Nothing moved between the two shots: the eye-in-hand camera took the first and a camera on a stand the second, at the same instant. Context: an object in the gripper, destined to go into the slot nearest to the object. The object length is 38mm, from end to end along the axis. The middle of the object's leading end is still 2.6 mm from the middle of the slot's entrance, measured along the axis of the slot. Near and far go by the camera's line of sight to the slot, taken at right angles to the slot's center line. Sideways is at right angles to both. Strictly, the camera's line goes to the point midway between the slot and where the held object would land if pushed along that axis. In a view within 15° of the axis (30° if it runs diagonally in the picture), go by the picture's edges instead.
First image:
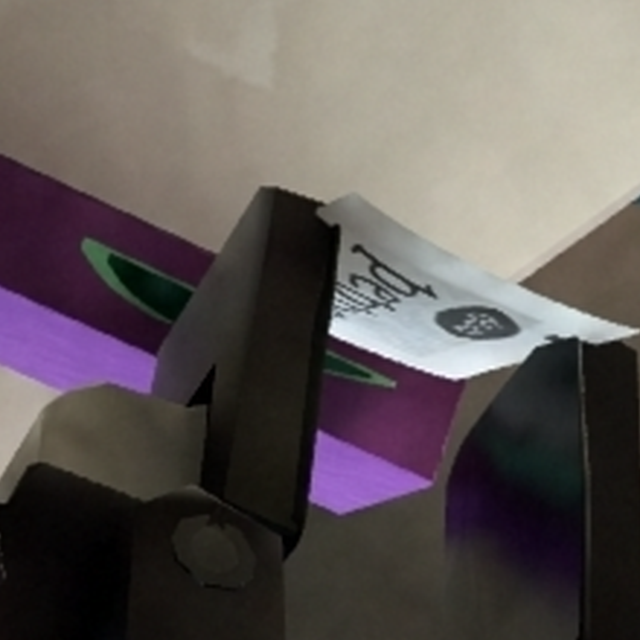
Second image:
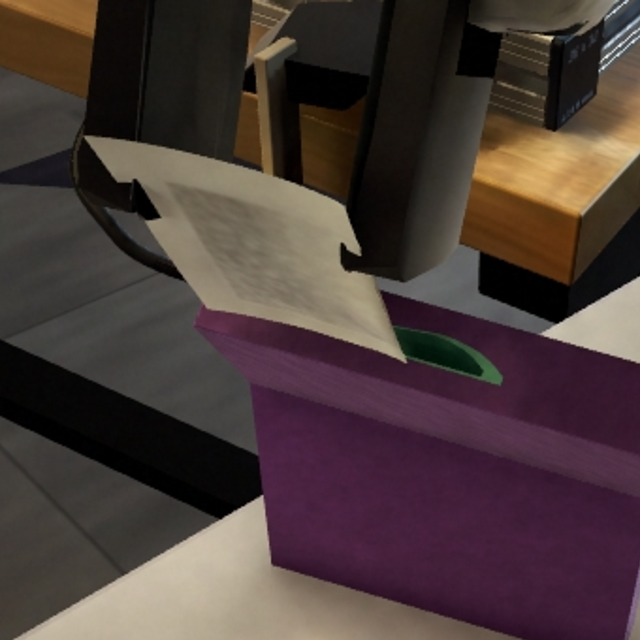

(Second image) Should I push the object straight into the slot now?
Not yet. Tilt the object's tail end 4.6 deg down in the image, pivoting on its leading end. Move the object 8.5 mm right and 0.7 mm up in the image. Then slide it straight in.
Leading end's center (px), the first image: (331, 329)
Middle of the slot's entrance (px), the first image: (237, 331)
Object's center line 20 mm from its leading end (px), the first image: (412, 301)
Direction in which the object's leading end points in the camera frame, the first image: [-0.38, 0.16, 0.91]
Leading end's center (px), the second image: (308, 333)
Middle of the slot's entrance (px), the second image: (380, 333)
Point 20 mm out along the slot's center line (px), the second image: (344, 271)
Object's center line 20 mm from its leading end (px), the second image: (265, 255)
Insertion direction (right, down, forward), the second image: [0.05, 0.25, 0.97]
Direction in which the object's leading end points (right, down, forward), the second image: [0.02, 0.32, 0.95]
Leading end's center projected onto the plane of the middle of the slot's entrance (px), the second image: (313, 340)
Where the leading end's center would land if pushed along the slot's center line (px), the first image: (321, 334)
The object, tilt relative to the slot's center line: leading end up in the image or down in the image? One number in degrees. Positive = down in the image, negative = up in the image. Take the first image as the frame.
-3.0
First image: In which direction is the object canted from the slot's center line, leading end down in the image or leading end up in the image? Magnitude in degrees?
3.0 deg up
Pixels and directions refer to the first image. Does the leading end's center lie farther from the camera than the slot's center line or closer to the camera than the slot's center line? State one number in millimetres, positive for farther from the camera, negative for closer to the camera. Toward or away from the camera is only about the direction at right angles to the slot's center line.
7.5
